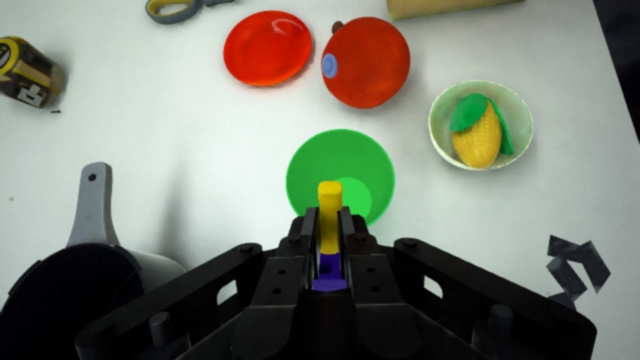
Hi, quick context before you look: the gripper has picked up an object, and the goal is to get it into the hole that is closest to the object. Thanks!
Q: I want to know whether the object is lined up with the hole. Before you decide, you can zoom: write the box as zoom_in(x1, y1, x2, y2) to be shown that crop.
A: zoom_in(250, 180, 370, 300)
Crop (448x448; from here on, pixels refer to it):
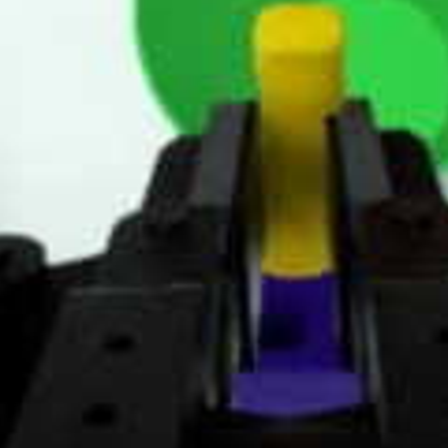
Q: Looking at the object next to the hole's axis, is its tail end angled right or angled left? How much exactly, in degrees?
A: 0°
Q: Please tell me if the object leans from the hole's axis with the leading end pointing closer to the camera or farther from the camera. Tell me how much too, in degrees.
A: 1° closer
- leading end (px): (295, 256)
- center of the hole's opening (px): (271, 323)
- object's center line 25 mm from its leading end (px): (296, 155)
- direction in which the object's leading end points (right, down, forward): [0.01, 0.75, 0.66]
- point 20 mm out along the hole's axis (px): (271, 258)
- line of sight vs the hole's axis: 31°
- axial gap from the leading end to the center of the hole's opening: 23.5 mm
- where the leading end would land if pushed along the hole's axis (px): (293, 333)
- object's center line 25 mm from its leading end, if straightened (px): (298, 158)
